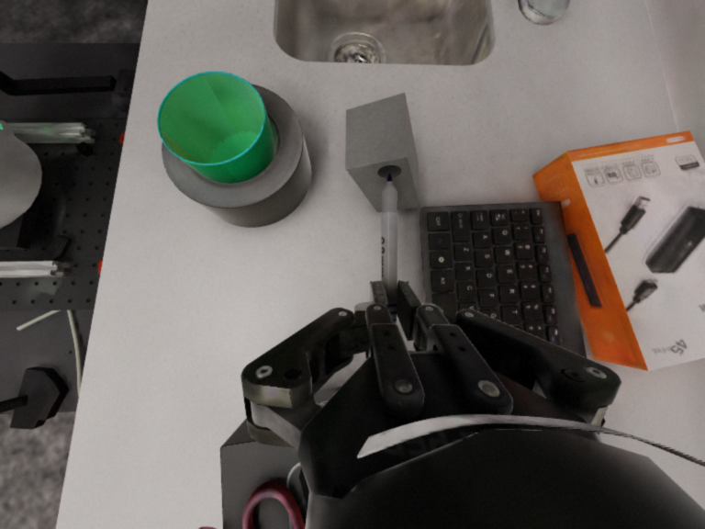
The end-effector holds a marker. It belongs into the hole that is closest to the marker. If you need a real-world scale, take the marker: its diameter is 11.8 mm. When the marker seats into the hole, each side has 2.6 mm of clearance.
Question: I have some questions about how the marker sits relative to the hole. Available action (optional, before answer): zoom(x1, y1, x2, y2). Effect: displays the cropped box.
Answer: zoom(350, 130, 450, 230)
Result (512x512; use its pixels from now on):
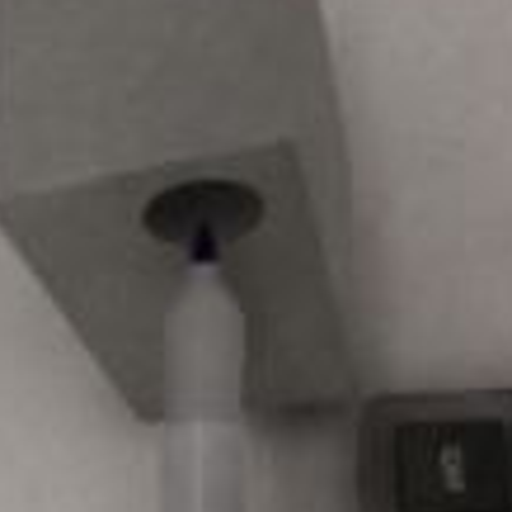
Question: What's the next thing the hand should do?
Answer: Tilt the marker's back end 7° toward the viewer, pivoting on its leading end. Then slide it straight in.
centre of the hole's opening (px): (203, 214)
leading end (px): (204, 220)
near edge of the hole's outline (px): (202, 179)
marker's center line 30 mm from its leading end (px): (203, 433)
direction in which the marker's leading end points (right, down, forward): [0.01, -1.00, 0.05]
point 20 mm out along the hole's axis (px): (206, 349)
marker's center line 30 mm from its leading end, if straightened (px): (208, 424)
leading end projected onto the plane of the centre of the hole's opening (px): (203, 213)
